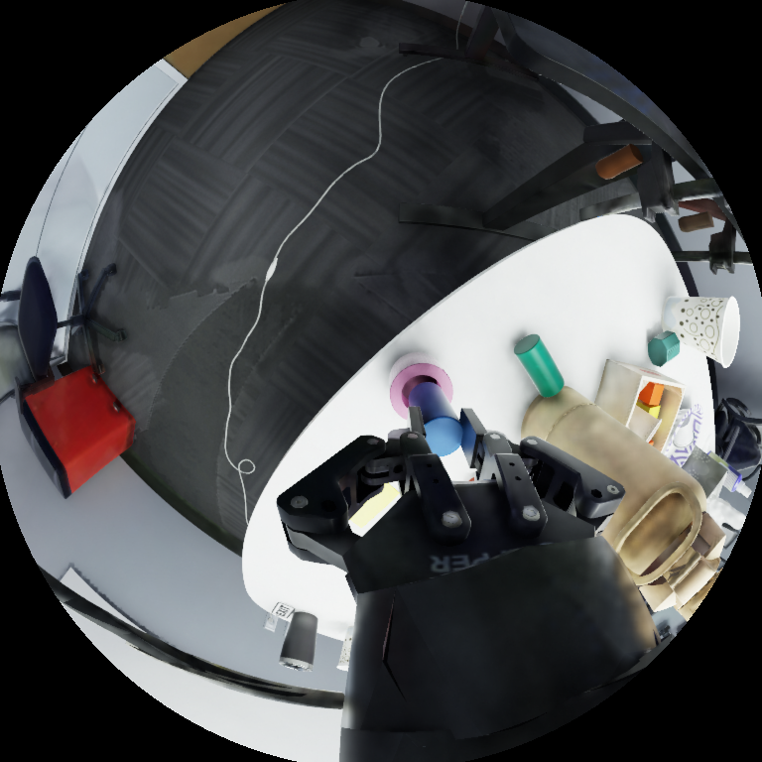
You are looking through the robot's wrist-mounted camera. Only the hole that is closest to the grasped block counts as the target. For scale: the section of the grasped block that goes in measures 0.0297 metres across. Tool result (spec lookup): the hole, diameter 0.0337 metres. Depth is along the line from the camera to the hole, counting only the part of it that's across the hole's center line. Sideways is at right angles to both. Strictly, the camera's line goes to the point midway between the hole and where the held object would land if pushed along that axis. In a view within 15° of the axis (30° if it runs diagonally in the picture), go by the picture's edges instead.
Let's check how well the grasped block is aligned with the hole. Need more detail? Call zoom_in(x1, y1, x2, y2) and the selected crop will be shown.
zoom_in(370, 360, 470, 460)
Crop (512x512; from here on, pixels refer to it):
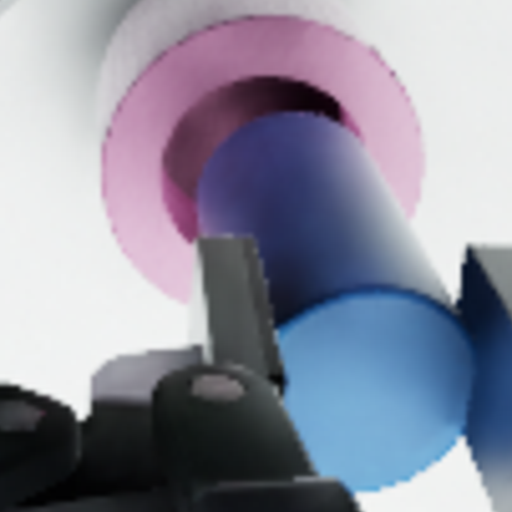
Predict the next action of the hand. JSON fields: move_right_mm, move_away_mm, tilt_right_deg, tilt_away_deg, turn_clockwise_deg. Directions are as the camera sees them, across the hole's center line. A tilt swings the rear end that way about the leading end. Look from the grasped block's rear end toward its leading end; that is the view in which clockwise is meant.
{"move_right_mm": -2.3, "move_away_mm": -3.3, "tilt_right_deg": 0, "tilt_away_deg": -1, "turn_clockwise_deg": 0}
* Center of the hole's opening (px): [265, 175]
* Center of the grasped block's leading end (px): [287, 196]
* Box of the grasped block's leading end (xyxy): [195, 109, 377, 278]
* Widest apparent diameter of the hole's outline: 210 px
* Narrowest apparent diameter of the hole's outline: 192 px
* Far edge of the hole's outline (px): [296, 265]
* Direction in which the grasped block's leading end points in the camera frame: [0.01, -0.33, 0.94]
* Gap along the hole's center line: 3.1 mm
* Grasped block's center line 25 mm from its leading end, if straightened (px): [311, 261]
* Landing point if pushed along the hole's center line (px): [284, 189]
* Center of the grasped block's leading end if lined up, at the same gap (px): [267, 182]
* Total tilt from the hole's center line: 1 degree
